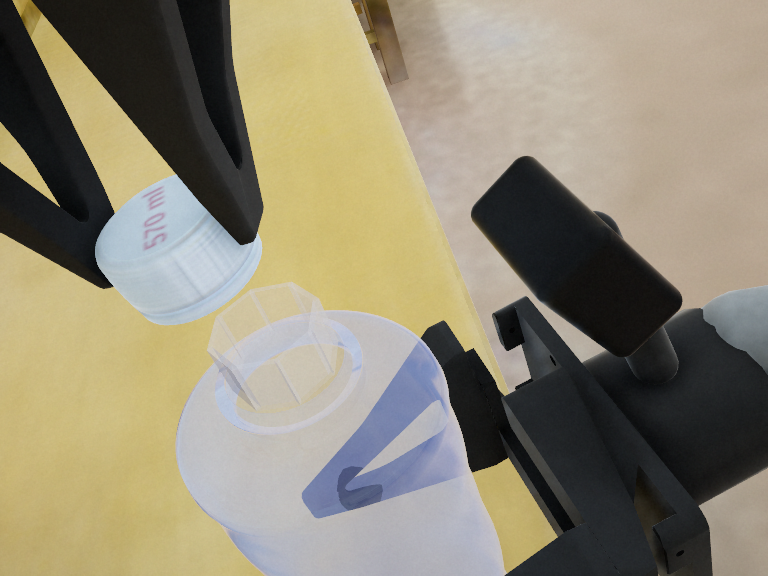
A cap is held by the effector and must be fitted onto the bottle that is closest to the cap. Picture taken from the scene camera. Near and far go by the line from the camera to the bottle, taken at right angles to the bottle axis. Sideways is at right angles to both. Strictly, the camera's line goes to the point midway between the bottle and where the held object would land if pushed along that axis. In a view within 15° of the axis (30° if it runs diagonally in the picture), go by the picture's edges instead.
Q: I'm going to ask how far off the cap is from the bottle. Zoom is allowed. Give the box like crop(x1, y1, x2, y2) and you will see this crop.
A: crop(150, 80, 500, 430)
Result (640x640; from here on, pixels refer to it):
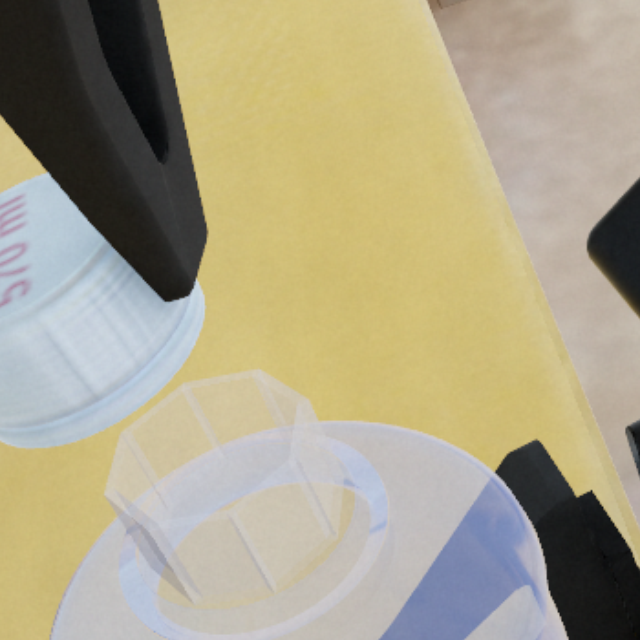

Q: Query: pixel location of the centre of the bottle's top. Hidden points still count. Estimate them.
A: [206, 445]

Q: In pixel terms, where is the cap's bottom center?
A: [94, 355]

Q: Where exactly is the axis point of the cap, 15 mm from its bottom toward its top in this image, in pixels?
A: [29, 269]

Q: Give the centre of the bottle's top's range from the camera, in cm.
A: 18.3 cm

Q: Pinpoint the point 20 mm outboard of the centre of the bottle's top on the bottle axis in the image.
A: [142, 329]

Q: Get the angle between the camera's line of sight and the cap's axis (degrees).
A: 58 degrees

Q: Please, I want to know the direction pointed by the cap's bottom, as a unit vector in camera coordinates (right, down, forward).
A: [0.37, 0.68, 0.64]

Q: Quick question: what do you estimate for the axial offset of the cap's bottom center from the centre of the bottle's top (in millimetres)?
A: 10.2 mm

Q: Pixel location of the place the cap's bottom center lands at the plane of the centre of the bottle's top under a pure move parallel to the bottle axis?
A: [126, 410]

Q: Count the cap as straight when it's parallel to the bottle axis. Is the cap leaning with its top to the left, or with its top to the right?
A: Top to the left

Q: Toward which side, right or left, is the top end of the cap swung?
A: left

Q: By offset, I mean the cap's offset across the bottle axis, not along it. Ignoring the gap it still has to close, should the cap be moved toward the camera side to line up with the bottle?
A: Yes

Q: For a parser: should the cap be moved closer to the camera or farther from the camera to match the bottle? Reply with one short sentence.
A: It should be moved closer to the camera.

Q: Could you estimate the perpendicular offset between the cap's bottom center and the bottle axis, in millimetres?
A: 15.7 mm
